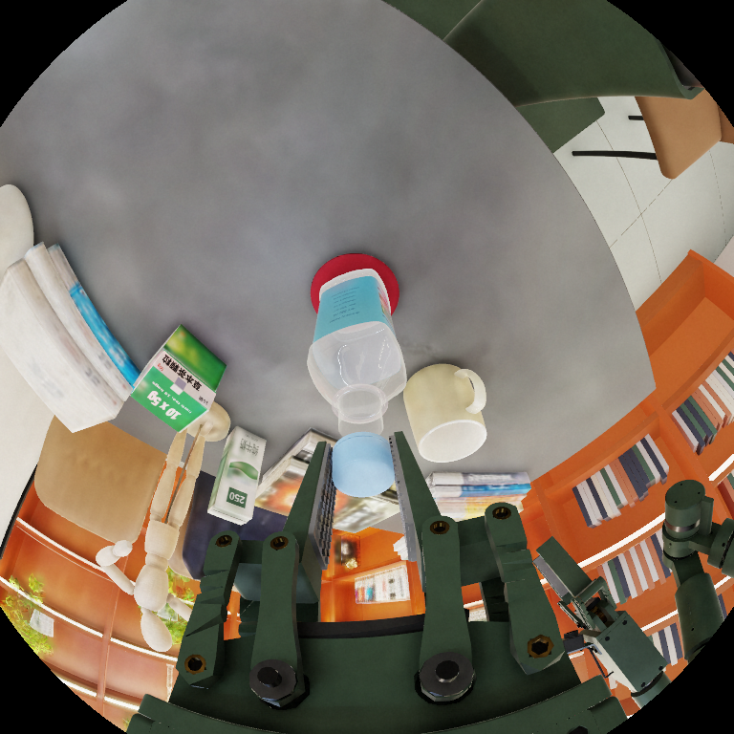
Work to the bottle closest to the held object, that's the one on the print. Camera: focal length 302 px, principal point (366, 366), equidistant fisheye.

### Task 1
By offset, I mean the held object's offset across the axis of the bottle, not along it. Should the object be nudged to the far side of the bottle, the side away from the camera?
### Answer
No
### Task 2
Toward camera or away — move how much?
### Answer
3.6 mm toward the camera.
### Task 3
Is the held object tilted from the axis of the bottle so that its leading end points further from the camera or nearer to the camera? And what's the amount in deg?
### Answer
Further, 9 degrees
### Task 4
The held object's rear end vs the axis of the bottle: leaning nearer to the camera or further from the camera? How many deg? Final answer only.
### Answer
Nearer, 9 degrees
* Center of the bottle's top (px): (359, 405)
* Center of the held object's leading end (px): (362, 452)
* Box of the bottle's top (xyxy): [331, 384, 388, 424]
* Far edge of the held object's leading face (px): (363, 471)
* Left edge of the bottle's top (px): (331, 407)
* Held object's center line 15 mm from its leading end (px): (363, 474)
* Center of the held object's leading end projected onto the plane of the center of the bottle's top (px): (360, 410)
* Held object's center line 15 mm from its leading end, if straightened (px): (363, 477)
